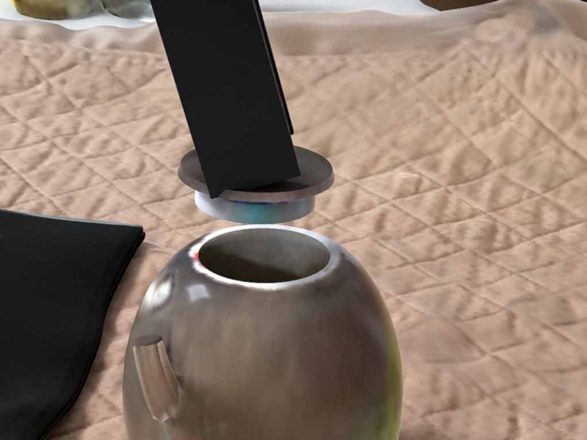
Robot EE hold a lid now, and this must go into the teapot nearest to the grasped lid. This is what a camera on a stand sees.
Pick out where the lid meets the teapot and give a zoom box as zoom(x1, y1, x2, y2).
zoom(80, 130, 320, 370)
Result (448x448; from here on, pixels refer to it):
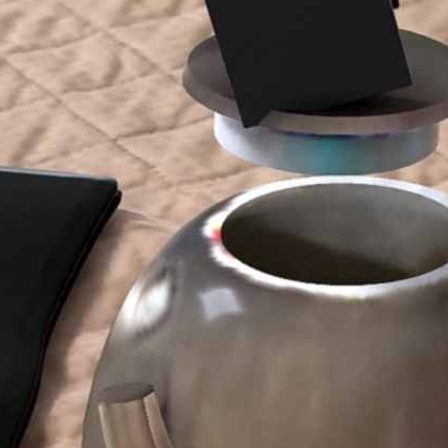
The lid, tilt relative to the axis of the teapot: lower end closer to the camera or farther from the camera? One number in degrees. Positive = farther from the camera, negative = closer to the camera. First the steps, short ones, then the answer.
Lower end at (326, 133)
10 mm back along its center line: (329, 73)
If it were straight, that would be at (327, 74)
The difference has a component of 0.6 px farther from the camera
At about 2.38 px/mm, that's 0.6 / 2.38 = 0.3 mm
Its rear end leans asin(0.3 / 10) = 2° that way, so its lower end points closer to the camera
Answer: -2
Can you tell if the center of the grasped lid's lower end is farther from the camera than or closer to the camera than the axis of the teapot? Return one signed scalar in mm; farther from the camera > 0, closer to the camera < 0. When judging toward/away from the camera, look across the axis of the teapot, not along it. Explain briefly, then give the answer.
Lower end at (326, 133), teapot at (344, 232)
Gap along the axis ≈ 18.4 mm
Pushed straight in, it lands at (325, 240)
Its miss has a component of 7.9 px closer to the camera
Scale that way ≈ 2.61 px/mm
Offset = 7.9 / 2.61 = 3.0 mm
Answer: -3.0
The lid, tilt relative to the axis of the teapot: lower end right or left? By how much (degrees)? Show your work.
Lower end at (326, 133)
10 mm back along its center line: (329, 73)
If it were straight, that would be at (327, 74)
The difference has a component of 2.1 px right
At about 6.44 px/mm, that's 2.1 / 6.44 = 0.3 mm
Its rear end leans asin(0.3 / 10) = 2° that way, so its lower end points left
Answer: 2 degrees left
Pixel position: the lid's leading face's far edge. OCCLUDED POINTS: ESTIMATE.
(327, 94)
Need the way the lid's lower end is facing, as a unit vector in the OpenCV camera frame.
[-0.05, 0.93, 0.37]
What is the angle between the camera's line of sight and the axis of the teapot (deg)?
65
